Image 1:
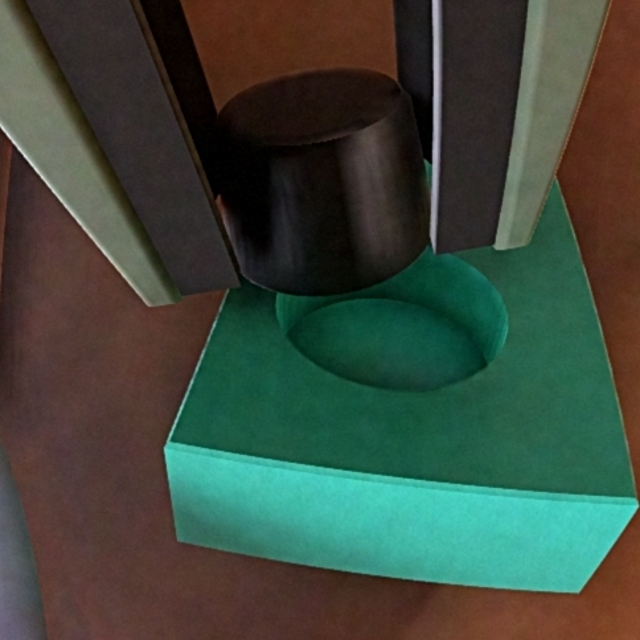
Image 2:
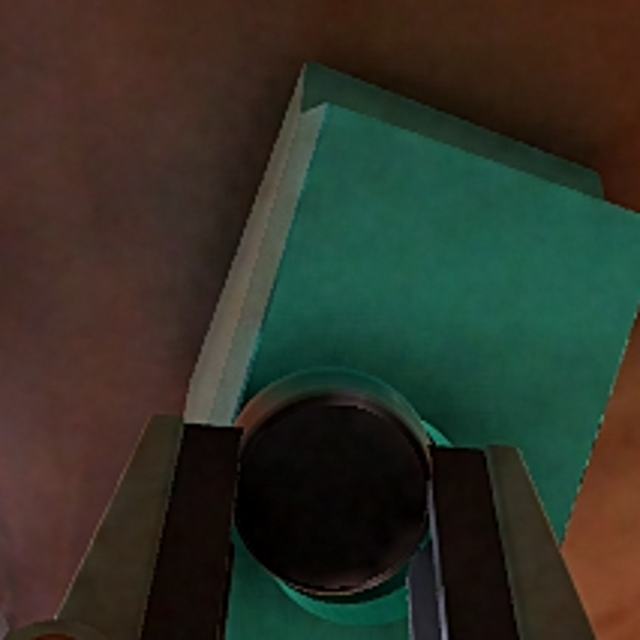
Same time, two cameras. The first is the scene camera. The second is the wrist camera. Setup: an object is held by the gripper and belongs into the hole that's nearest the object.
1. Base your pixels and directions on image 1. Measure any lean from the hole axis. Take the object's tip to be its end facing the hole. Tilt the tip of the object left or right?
Left
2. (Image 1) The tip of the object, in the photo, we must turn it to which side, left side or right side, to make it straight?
left
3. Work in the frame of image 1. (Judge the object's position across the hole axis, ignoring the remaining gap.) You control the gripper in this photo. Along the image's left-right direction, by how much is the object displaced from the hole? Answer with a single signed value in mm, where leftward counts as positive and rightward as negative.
+9.6 mm
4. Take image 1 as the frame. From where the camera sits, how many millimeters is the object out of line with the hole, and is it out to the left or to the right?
9.6 mm, to the left
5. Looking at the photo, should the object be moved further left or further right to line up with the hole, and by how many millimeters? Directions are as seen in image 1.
Further right, 9.6 mm
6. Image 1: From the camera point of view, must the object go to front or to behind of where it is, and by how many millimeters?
To front, 5.9 mm
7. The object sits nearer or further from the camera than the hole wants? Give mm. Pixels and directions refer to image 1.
Further, 5.9 mm.
